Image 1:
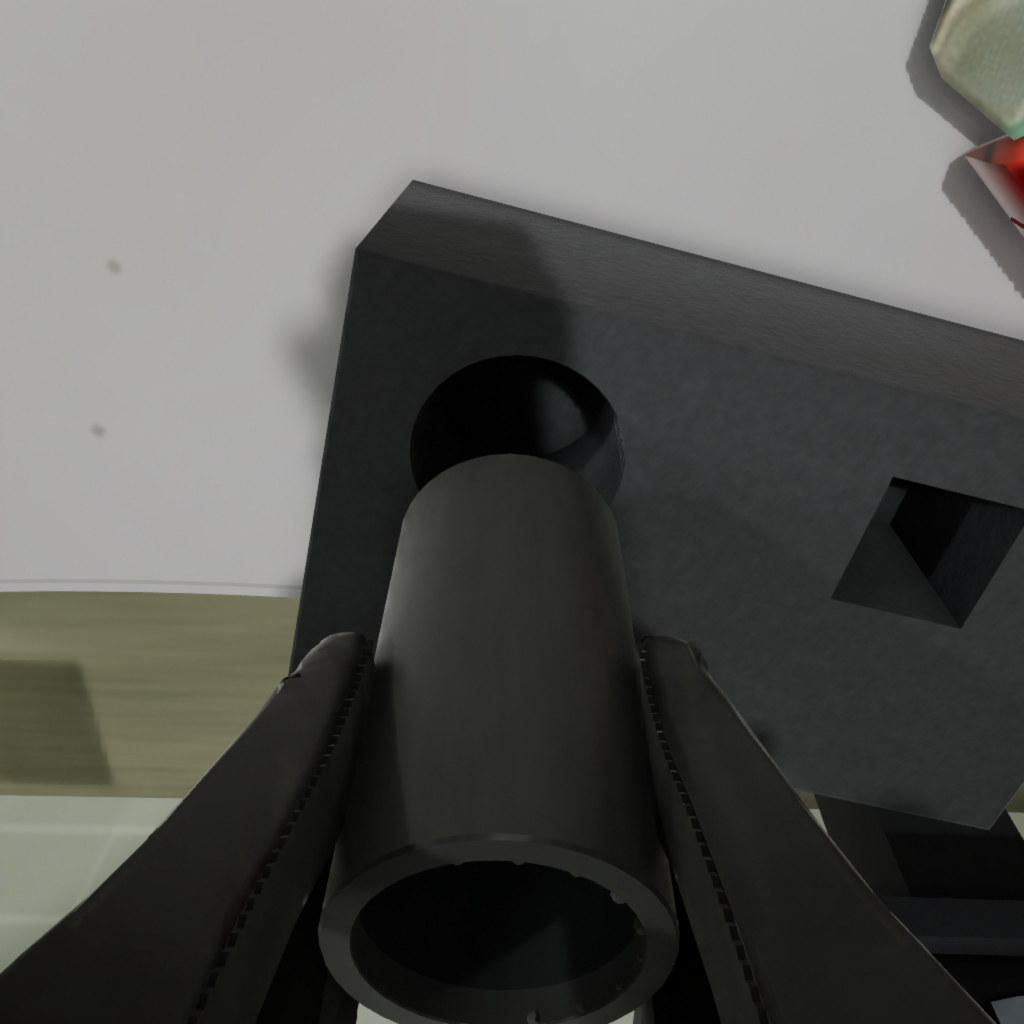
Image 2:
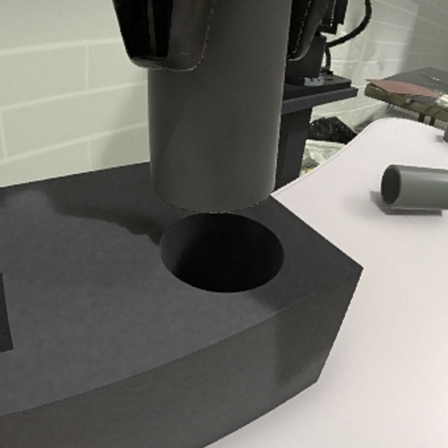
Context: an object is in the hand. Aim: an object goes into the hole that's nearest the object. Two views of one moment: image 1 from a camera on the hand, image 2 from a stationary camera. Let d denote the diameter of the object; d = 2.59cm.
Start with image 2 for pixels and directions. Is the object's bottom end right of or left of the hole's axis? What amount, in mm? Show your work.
Leading end at (213, 181), hole at (221, 247)
Gap along the axis ≈ 14.7 mm
Pushed straight in, it lands at (209, 236)
Its miss has a component of 13.3 px left
Scale that way ≈ 4.38 px/mm
Offset = 13.3 / 4.38 = 3.0 mm
So: 3.0 mm left
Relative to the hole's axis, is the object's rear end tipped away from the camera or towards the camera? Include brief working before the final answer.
If it were straight, the object would be seen about 61° from end-on
It's seen about 63° from end-on
Its rear end leans 63 - 61 = 2° away from the camera, so its leading end points towards the camera
So: Away
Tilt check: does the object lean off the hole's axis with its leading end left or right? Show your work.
Leading end at (213, 181)
30 mm back along its center line: (217, 35)
If it were straight, that would be at (228, 37)
The difference has a component of 11.0 px left
At about 5.4 px/mm, that's 11.0 / 5.4 = 2.0 mm
Its rear end leans asin(2.0 / 30) = 4° that way, so its leading end points right
So: Right
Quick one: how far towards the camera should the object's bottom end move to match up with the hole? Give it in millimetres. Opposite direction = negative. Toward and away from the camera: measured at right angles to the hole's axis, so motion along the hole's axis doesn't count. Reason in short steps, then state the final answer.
Image 2: leading end at (213, 181), hole at (221, 247)
Image 1: leading end at (509, 547), hole at (517, 458)
Let g be the gap along the axis, d the offset away from image 2's camera, and s the offset to the right in image 2
s ≈ -3.0 mm
In image 2 it looks 13.5 mm out along the axis: 0.77 g + 0.64 d + 0.02 s = 13.5
In image 1 it looks -0.3 mm across the axis (right is positive): -0.69 d - 0.73 s = -0.3
Solving: g = 14.6 mm, d = 3.6 mm
So: 3.6
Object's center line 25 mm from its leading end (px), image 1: (505, 699)
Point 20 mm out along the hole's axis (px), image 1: (512, 536)
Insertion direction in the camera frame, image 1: [0.03, -0.48, 0.87]
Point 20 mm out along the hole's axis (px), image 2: (229, 168)
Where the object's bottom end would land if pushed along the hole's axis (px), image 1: (513, 490)
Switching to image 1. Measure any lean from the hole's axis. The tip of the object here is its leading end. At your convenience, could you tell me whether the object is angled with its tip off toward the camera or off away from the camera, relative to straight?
Toward
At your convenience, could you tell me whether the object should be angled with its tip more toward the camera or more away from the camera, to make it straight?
Away
